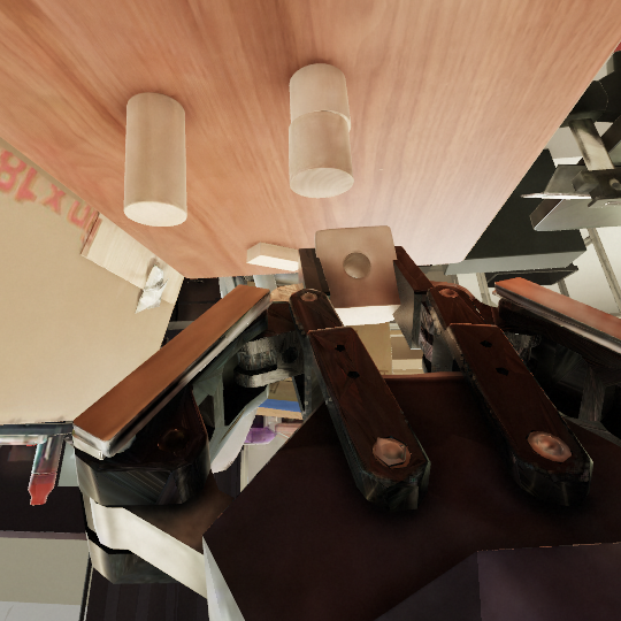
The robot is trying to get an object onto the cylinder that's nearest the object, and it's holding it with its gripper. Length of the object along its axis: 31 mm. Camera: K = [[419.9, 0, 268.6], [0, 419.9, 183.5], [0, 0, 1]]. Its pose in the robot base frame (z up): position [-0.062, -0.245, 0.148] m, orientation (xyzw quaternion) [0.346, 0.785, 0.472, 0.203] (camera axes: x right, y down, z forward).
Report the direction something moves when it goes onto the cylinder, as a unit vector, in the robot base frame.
[0.00, 0.00, -1.00]
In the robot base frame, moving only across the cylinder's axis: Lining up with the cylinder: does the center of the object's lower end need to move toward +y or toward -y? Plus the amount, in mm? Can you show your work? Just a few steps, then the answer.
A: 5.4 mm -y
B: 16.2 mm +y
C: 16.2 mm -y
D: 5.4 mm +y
Move to the right ≈ -9.9 mm, along [-0.80, 0.61, 0.00]
Move further from the camera ≈ 0.8 mm, along [0.61, 0.80, 0.00]
y: -9.9 × 0.61 + 0.8 × 0.8 = -5.4 mm
So: A
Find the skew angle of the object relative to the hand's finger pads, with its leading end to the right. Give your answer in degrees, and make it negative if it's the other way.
0
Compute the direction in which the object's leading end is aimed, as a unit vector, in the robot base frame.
[0.04, 0.02, -1.00]
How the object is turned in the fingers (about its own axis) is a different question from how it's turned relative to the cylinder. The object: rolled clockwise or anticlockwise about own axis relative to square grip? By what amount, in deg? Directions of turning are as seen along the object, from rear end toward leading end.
5° anticlockwise
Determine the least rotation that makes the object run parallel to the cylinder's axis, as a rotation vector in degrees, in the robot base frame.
[-1, 2, 0]
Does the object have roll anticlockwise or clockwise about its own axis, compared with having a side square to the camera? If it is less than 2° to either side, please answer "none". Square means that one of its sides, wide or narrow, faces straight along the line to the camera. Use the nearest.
Clockwise
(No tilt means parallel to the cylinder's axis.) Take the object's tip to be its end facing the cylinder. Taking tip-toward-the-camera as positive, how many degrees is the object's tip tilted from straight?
-2 degrees
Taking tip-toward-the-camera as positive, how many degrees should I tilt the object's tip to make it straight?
2 degrees
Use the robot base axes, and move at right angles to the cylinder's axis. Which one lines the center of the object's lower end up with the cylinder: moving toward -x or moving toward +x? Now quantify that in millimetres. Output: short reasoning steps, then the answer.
Move to the right ≈ -9.9 mm, along [-0.80, 0.61, 0.00]
Move further from the camera ≈ 0.8 mm, along [0.61, 0.80, 0.00]
x: -9.9 × -0.8 + 0.8 × 0.61 = 8.4 mm
So: 8.4 mm +x
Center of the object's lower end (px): (350, 241)
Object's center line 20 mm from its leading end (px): (356, 289)
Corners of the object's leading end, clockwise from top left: (313, 229), (390, 224), (381, 252), (315, 256)
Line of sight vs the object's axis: 68°
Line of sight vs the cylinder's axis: 62°
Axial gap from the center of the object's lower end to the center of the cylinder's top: 28.1 mm
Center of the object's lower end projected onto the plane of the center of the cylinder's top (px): (343, 181)
